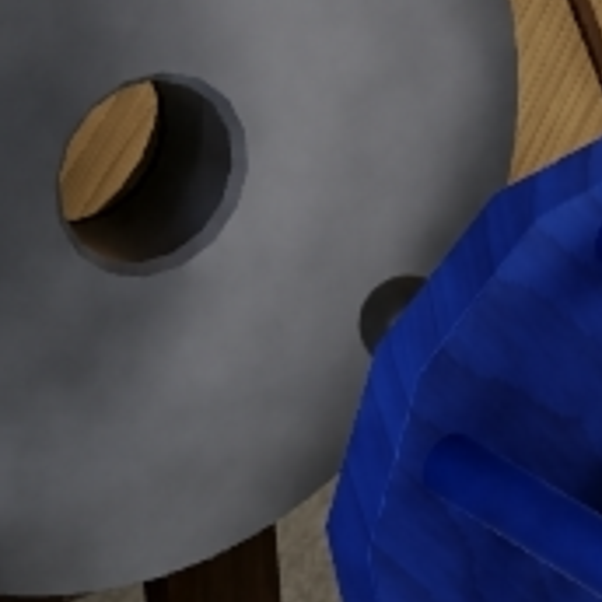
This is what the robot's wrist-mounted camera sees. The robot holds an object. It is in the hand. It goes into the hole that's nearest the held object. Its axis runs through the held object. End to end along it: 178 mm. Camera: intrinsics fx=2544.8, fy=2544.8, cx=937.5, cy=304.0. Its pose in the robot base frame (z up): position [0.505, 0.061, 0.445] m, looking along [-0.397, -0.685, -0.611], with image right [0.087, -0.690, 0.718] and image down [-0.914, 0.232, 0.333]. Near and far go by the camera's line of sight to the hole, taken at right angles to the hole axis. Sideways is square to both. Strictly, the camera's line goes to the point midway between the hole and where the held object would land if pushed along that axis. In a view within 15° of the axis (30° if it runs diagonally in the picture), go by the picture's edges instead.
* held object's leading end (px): (378, 306)
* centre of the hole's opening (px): (154, 175)
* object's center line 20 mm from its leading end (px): (540, 399)
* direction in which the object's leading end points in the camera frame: [-0.74, -0.35, 0.57]
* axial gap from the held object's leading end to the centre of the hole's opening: 30.7 mm
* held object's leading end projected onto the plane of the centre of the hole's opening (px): (175, 190)
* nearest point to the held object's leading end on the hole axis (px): (357, 291)

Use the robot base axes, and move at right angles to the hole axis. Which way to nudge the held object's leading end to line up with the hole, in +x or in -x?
+x

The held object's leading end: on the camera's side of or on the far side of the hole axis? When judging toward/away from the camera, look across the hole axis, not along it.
far side

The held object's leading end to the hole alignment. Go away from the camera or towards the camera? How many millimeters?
towards, 2.7 mm

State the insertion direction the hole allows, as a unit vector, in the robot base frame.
[0.00, 0.00, -1.00]

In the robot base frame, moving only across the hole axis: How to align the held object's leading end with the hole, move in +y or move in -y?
+y

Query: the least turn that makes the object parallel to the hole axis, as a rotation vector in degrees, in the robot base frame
[-2, 2, 0]

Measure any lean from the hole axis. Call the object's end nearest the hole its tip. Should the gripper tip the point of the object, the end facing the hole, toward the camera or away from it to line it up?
Away from it

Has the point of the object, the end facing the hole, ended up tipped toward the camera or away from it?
Toward the camera

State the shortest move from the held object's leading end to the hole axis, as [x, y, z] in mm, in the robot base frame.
[1.9, 2.0, 0.0]
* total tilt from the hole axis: 3°
